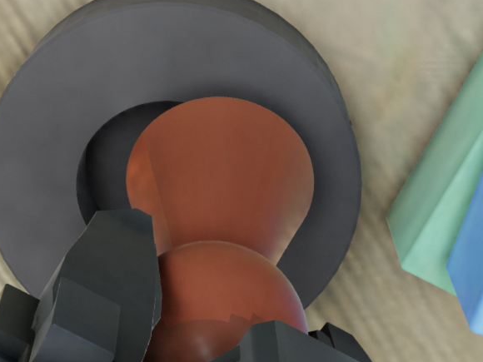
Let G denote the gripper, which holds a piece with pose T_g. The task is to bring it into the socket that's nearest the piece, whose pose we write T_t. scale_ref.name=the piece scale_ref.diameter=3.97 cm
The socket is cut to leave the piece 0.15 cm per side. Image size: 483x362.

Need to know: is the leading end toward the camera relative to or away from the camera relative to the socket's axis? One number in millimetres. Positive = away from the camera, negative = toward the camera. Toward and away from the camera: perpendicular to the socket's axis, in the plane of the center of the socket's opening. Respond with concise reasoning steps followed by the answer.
Leading end at (219, 179), socket at (168, 190)
Gap along the axis ≈ 14.1 mm
Pushed straight in, it lands at (220, 157)
Its miss has a component of 38.8 px toward the camera
Scale that way ≈ 4.12 px/mm
Offset = 38.8 / 4.12 = 9.4 mm
=> -9.4
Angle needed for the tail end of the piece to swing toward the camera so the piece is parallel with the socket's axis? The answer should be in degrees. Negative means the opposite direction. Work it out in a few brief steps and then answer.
Leading end at (219, 179)
50 mm back along its center line: (212, 314)
If it were straight, that would be at (213, 286)
The difference has a component of 29.4 px away from the camera
At about 5.24 px/mm, that's 29.4 / 5.24 = 5.6 mm
Its tail end leans asin(5.6 / 50) = 6° that way, so its leading end points toward the camera
=> 6
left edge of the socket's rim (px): (76, 179)
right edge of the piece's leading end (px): (312, 190)
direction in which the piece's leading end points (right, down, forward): [0.08, -0.42, 0.90]
